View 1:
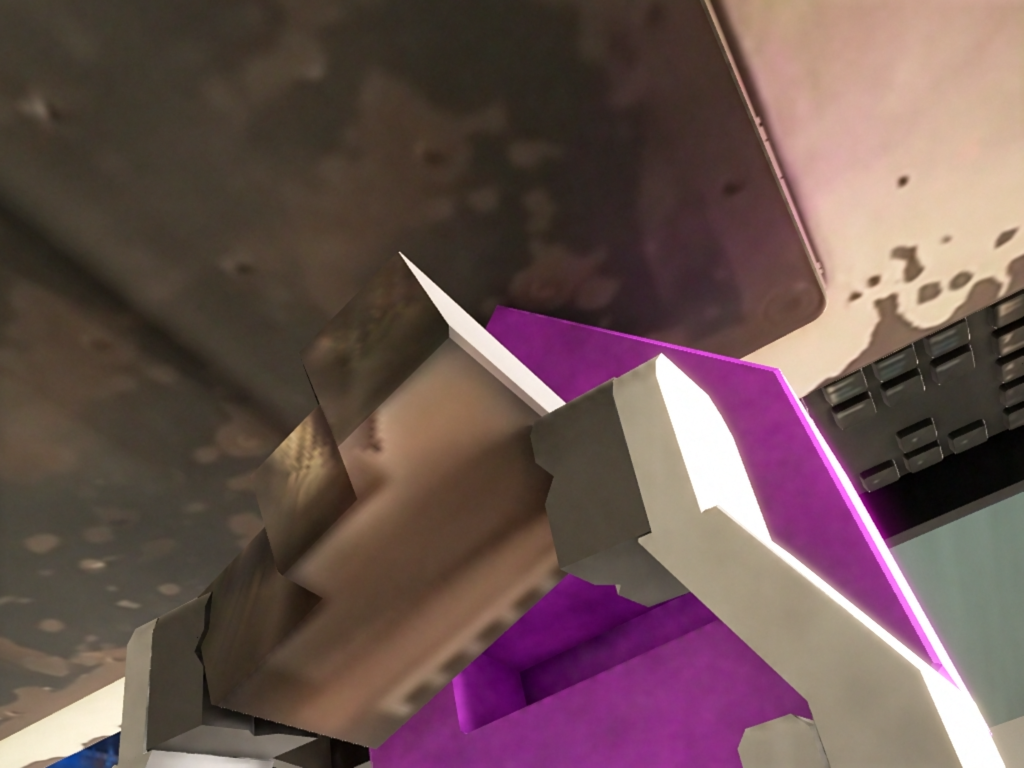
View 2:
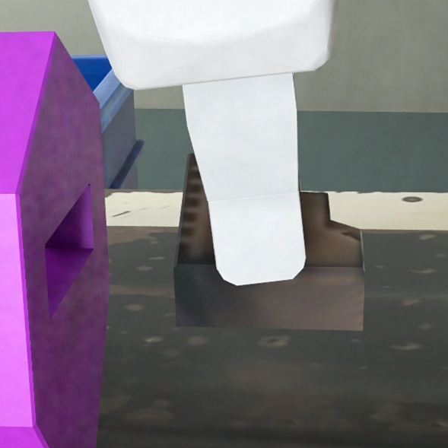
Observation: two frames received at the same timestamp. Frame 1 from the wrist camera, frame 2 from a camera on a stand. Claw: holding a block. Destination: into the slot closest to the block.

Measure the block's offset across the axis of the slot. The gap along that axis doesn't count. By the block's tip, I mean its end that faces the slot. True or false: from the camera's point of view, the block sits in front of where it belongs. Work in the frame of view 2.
False
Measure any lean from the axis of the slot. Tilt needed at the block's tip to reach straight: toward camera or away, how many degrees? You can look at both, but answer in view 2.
Away, 3.5°
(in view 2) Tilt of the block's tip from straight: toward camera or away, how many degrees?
Toward, 3.5°
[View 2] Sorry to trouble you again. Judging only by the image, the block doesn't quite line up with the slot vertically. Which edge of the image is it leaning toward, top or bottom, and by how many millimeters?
Top, 2.9 mm
